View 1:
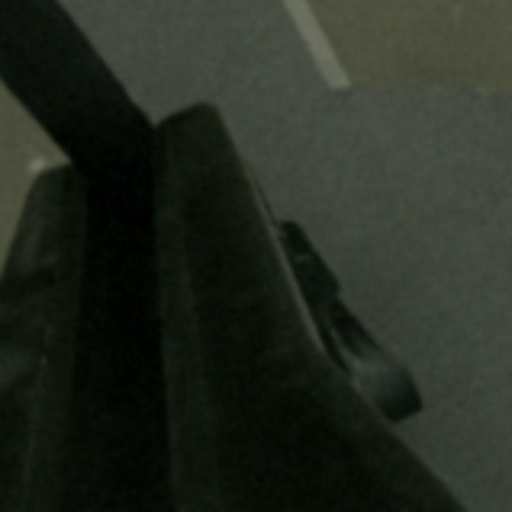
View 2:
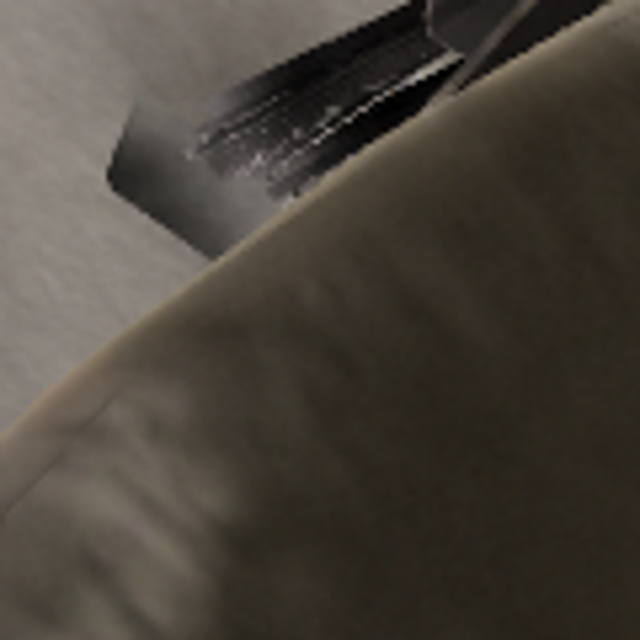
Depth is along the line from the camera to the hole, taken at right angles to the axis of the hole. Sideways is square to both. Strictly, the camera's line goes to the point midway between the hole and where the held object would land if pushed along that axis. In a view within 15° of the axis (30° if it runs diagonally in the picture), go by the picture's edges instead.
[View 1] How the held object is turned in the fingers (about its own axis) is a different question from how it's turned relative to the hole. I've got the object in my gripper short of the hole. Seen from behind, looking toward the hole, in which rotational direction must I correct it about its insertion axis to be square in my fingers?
Clockwise
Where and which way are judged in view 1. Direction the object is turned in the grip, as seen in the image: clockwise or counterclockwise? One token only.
counterclockwise
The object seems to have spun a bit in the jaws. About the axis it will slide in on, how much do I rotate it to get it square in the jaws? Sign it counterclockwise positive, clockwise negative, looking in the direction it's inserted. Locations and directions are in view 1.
-17°
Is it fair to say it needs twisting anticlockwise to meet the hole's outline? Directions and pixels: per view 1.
No
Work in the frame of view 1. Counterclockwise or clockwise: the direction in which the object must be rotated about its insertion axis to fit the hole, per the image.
clockwise
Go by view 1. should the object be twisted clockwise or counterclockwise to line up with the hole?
clockwise
